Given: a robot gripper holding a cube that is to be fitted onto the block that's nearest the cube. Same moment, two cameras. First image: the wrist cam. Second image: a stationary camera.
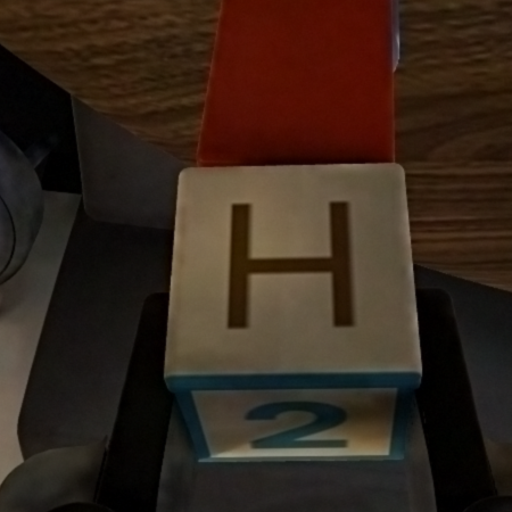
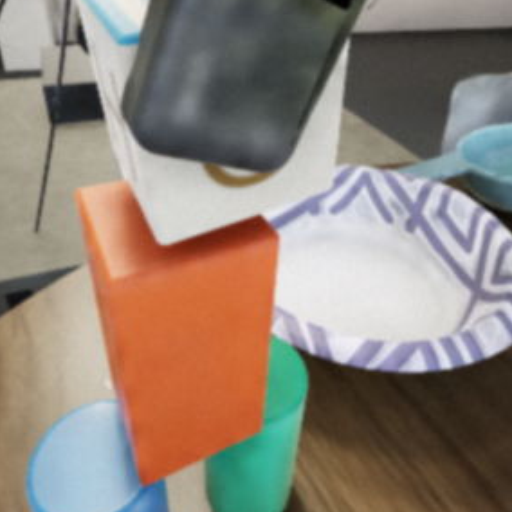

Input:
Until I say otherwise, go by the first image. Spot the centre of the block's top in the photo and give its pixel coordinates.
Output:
(297, 220)

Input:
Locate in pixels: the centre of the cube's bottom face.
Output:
(294, 219)

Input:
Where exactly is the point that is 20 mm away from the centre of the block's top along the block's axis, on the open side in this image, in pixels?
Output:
(290, 333)

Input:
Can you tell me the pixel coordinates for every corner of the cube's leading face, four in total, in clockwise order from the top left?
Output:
(178, 163), (404, 158), (393, 266), (201, 270)

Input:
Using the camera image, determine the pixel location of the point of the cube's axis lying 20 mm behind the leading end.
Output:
(295, 348)

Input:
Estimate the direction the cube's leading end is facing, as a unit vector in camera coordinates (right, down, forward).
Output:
[0.00, -0.79, 0.61]

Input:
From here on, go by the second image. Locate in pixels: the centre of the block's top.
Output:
(171, 209)

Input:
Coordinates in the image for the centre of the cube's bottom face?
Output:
(216, 170)

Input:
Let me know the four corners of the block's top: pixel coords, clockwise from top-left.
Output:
(71, 186), (215, 159), (284, 234), (104, 285)

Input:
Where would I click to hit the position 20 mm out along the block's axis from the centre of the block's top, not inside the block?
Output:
(164, 103)

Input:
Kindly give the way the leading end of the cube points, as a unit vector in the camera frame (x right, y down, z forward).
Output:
[0.02, 0.78, 0.62]

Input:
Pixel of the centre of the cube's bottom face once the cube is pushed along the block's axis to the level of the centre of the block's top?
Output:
(216, 199)

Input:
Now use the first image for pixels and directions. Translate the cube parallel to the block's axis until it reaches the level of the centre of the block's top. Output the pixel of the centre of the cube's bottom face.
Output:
(296, 186)

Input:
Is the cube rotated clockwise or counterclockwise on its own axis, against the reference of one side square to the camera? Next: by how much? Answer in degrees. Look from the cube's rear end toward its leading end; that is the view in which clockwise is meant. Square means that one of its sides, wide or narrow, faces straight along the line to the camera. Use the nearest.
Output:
2 degrees counterclockwise

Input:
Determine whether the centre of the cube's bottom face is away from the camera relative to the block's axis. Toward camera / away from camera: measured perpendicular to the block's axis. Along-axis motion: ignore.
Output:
no

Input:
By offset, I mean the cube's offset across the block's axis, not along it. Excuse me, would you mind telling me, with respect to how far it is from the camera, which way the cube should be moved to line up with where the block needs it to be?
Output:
Farther from the camera

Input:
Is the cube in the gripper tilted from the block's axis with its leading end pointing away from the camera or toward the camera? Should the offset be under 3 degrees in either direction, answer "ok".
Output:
toward

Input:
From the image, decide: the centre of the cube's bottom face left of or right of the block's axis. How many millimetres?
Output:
1 mm left

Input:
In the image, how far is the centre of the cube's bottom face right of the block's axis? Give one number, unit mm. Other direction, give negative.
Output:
-1

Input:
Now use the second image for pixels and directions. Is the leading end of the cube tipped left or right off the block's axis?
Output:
right
